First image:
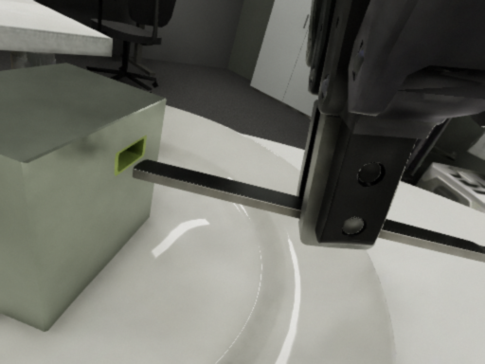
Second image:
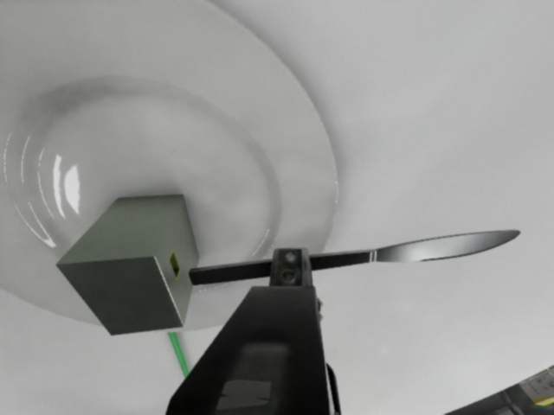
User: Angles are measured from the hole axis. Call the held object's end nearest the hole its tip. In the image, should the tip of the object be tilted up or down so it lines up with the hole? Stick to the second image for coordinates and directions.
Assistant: up
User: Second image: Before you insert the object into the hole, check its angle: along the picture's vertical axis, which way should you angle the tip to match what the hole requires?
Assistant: Up
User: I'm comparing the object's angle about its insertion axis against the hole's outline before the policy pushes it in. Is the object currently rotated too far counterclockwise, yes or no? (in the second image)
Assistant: No.
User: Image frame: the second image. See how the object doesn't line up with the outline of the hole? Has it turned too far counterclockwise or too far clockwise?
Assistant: clockwise
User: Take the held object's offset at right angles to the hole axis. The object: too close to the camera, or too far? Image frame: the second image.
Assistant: Too far
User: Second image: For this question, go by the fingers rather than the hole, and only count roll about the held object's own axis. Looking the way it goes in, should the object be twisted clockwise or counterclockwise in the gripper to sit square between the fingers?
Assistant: It should be twisted counterclockwise in the gripper.
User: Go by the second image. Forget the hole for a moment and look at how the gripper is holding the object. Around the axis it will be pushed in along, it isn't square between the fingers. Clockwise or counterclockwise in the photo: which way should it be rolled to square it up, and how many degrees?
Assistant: counterclockwise, 9 degrees
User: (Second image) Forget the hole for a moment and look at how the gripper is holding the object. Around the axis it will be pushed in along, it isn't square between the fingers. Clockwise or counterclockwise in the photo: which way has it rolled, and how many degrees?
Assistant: clockwise, 9 degrees
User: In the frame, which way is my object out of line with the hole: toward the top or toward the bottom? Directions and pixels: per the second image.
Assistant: bottom
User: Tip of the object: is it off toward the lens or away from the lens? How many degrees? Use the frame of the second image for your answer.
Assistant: Away from the lens, 7°
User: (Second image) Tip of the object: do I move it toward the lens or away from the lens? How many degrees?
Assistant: Toward the lens, 7°
